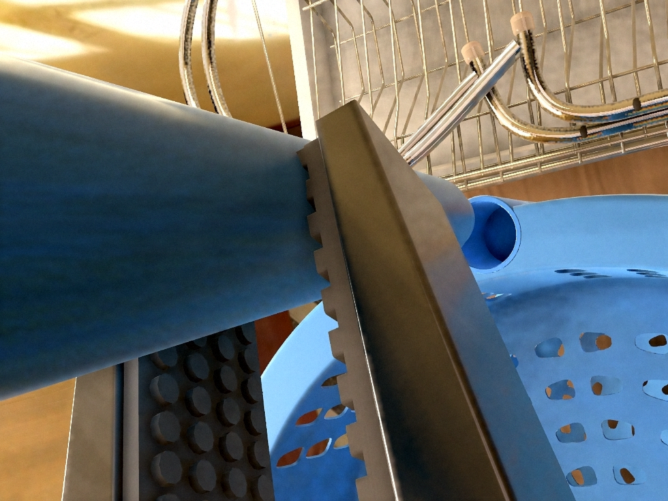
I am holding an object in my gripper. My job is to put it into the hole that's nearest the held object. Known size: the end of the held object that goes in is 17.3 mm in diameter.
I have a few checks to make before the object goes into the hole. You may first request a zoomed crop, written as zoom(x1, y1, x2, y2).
zoom(380, 140, 540, 300)
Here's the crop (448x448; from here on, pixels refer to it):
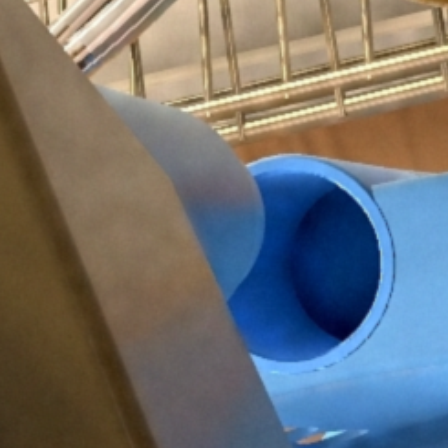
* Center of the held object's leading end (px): (176, 222)
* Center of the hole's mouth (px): (286, 265)
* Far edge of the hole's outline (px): (198, 265)
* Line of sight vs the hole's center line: 20.6°
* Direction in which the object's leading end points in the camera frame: [0.36, -0.05, 0.93]
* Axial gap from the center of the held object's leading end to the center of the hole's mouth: 17 mm
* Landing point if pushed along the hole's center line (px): (242, 223)
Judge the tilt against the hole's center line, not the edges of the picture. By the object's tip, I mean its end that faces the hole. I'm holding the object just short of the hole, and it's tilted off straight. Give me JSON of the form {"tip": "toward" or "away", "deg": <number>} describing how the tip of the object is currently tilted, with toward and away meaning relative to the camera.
{"tip": "away", "deg": 12.6}
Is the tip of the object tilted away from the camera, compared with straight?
Yes
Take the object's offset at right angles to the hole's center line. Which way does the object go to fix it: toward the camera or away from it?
Toward the camera, 5 mm.
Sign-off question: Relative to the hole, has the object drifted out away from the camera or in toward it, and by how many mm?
Out away from the camera, 5 mm
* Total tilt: 12.6°
